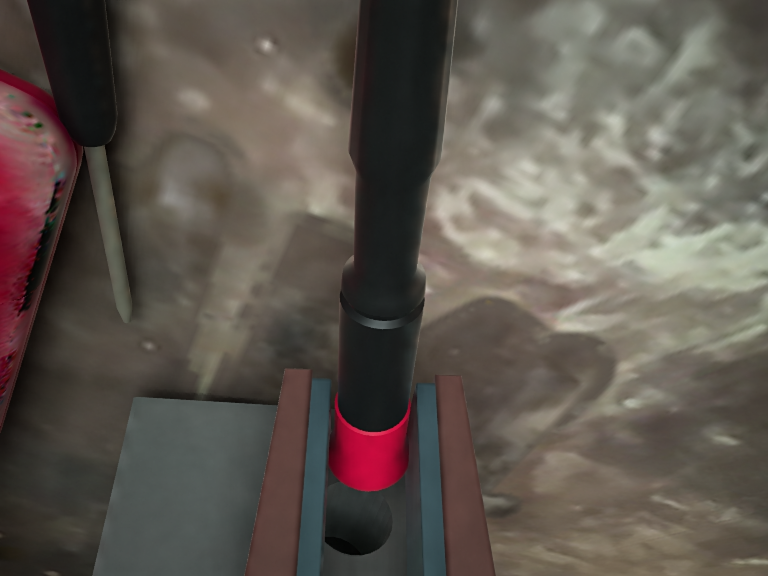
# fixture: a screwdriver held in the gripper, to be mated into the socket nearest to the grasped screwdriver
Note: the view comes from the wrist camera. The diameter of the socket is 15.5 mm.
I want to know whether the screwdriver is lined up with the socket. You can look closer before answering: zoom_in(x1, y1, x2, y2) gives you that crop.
zoom_in(130, 186, 520, 576)
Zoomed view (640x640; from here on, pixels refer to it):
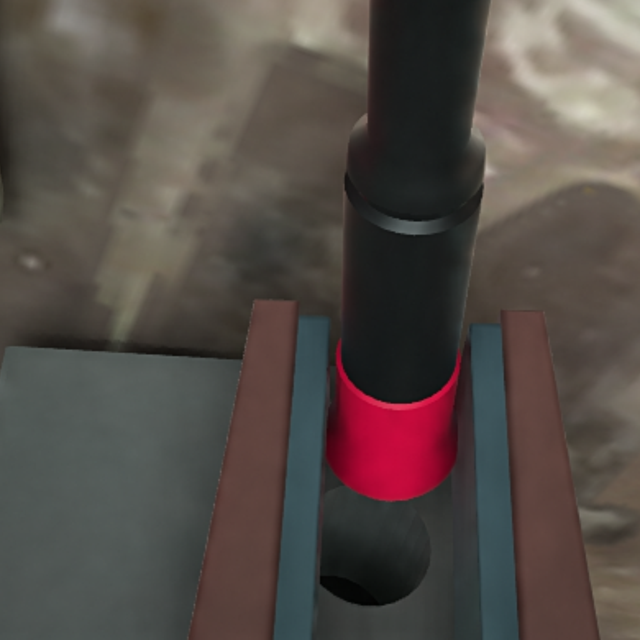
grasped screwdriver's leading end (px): [390, 441]
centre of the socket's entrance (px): [366, 541]
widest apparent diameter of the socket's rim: 133 px
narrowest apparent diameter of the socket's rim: 118 px
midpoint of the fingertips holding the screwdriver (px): [394, 381]
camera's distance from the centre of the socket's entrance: 12.8 cm
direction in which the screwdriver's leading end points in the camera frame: [-0.06, 0.71, 0.70]
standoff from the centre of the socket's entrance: 19.5 mm
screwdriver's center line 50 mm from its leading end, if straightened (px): [539, 49]
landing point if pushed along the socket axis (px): [353, 540]

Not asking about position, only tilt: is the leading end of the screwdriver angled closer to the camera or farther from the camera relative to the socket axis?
farther

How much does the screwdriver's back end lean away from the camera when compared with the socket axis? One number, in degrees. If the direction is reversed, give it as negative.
-8

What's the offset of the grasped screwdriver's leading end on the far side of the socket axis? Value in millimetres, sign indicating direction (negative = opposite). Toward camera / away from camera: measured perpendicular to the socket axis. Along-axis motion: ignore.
-0.5

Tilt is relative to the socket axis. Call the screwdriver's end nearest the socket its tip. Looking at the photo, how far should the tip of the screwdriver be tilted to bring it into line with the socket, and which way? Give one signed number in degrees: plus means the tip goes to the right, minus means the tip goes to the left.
-8°

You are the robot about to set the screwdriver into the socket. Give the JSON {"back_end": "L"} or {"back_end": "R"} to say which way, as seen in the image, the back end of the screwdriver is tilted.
{"back_end": "L"}

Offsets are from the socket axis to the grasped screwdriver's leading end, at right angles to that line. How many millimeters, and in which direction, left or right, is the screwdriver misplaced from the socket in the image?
1.5 mm, left

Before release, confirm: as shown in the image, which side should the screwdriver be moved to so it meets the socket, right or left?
Right

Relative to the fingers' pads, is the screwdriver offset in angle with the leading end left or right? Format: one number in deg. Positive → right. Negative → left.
1
